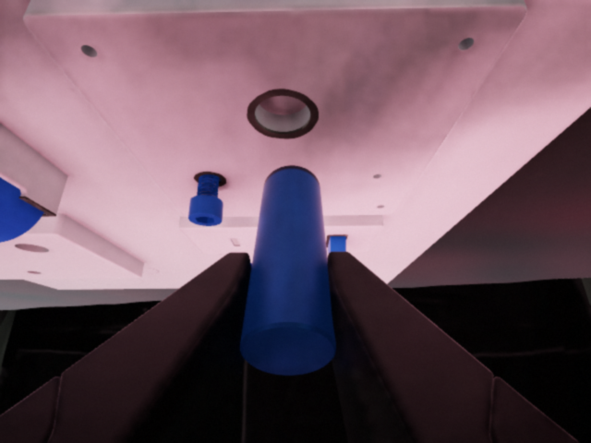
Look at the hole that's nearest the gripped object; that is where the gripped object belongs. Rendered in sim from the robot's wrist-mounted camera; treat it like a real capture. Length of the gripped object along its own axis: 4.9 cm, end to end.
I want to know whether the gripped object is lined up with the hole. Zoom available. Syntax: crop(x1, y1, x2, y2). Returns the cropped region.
crop(140, 40, 490, 390)
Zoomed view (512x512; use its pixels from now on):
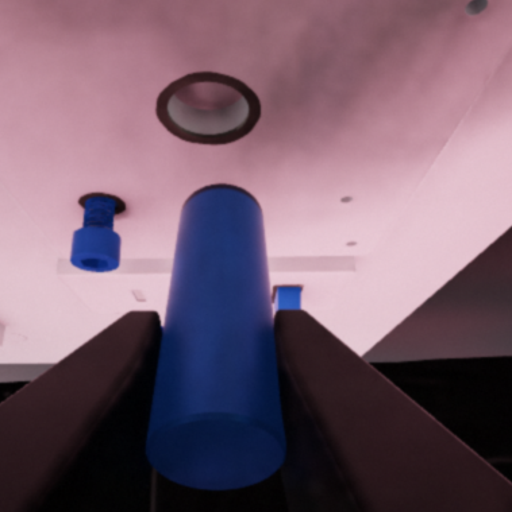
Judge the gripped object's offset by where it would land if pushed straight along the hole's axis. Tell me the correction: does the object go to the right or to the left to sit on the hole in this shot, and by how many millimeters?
To the left, 2.8 millimeters
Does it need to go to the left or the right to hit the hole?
left
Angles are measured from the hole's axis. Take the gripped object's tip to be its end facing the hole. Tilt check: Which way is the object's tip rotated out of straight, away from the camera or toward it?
The tip is rotated 28.5° away from the camera.
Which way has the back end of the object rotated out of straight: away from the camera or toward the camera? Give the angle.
Toward the camera, 28.5°
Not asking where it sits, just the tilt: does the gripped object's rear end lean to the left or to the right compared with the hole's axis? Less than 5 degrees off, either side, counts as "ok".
ok
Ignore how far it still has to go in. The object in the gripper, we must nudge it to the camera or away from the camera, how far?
To the camera, 1.7 mm.
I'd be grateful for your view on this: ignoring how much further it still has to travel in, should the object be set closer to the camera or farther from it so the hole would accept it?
closer
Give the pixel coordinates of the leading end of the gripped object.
(221, 218)
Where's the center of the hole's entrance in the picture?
(208, 112)
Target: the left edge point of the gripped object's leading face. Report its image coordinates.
(180, 218)
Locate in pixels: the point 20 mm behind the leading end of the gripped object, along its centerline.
(220, 287)
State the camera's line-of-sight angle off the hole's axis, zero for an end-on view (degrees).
49.4 degrees
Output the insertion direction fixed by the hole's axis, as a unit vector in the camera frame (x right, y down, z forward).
[-0.01, -0.92, 0.39]
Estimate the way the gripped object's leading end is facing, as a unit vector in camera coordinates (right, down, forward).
[0.00, -0.62, 0.78]
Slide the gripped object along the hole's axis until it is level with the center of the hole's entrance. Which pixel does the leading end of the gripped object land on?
(221, 117)
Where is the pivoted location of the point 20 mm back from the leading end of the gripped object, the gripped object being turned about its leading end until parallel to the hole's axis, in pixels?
(222, 318)
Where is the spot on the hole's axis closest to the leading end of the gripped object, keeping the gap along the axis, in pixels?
(207, 214)
